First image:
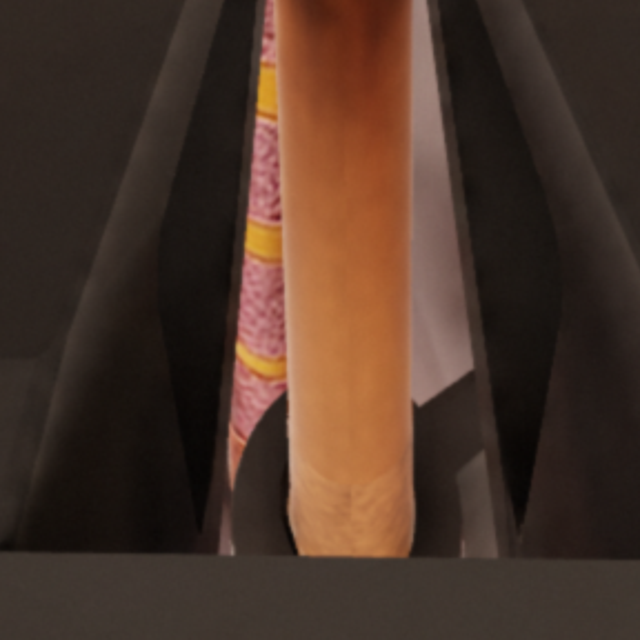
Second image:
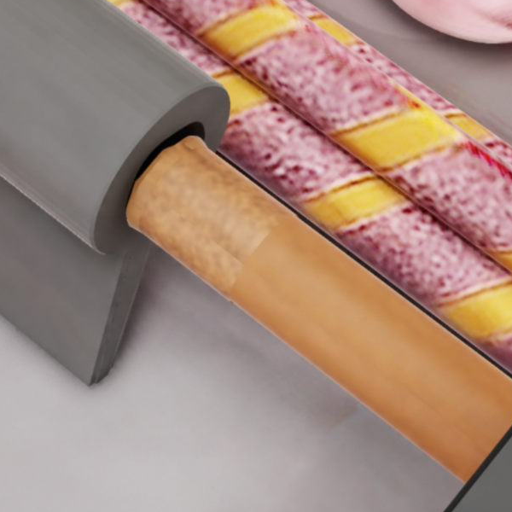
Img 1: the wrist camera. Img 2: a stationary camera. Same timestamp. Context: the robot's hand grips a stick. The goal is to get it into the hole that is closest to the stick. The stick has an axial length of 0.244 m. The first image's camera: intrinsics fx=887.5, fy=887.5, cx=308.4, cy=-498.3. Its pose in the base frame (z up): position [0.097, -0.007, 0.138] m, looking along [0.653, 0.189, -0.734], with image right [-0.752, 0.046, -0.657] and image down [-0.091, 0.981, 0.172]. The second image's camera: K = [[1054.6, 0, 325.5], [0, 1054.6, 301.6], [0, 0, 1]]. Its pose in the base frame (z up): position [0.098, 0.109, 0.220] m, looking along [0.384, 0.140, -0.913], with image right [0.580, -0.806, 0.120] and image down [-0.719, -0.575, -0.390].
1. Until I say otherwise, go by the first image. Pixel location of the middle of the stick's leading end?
(351, 517)
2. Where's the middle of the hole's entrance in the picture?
(346, 502)
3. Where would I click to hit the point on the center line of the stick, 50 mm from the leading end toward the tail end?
(347, 257)
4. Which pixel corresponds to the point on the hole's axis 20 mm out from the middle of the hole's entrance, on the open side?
(344, 402)
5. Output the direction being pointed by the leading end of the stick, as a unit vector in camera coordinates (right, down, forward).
[0.02, 0.97, 0.23]
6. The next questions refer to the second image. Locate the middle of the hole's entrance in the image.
(164, 172)
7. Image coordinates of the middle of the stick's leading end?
(159, 178)
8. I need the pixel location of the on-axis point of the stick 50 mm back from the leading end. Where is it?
(395, 359)
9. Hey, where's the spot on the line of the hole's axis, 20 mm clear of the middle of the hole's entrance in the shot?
(255, 242)
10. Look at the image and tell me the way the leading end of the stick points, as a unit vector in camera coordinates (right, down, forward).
[-0.78, -0.60, 0.17]
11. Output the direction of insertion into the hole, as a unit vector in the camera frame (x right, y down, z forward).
[-0.78, -0.60, 0.15]
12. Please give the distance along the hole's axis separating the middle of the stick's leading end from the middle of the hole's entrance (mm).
1 mm
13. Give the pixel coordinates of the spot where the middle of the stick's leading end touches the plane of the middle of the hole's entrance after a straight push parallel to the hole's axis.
(156, 176)
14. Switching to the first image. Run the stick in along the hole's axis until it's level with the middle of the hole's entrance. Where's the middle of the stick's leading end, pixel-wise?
(351, 521)
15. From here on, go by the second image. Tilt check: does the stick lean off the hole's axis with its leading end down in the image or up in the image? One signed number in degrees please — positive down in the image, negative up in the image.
0
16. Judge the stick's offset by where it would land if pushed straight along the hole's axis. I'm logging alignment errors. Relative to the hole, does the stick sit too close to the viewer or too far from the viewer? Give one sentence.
It sits too close to the viewer.
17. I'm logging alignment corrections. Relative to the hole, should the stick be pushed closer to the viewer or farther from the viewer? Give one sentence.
It should be pushed farther from the viewer.
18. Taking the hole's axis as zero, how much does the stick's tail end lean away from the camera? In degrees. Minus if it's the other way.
-1
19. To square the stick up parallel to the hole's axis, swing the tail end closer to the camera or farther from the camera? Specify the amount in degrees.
farther, 1°
